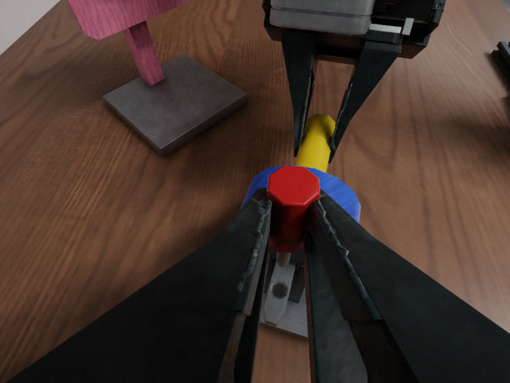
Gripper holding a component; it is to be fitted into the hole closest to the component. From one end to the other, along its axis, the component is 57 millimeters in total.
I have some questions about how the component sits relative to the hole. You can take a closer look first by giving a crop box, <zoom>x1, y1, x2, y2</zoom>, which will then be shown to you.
<zoom>220, 220, 320, 320</zoom>
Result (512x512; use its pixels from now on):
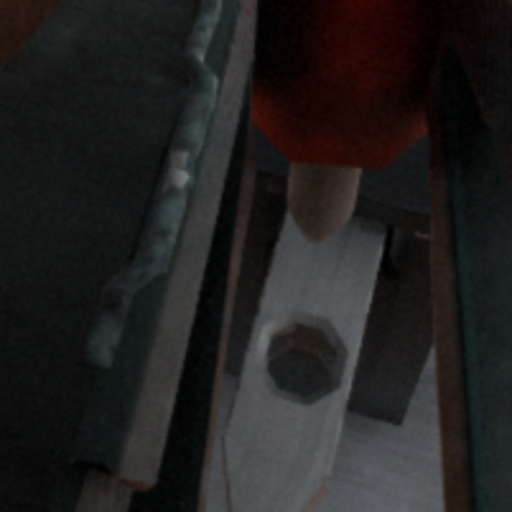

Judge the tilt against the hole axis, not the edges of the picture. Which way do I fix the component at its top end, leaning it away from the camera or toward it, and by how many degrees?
Toward the camera, 3°

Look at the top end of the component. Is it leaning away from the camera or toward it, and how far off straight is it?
Away from the camera, 3 degrees
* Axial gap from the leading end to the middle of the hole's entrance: 28.3 mm
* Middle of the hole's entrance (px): (301, 356)
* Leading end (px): (316, 230)
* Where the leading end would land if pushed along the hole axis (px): (302, 328)

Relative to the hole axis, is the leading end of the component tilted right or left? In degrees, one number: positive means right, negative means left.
0

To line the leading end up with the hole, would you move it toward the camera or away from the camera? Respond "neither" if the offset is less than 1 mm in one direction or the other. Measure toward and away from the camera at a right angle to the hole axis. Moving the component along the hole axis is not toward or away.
Toward

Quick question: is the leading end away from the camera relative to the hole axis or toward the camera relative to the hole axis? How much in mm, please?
Away, 2.8 mm
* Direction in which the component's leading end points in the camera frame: [0.01, 0.61, 0.79]
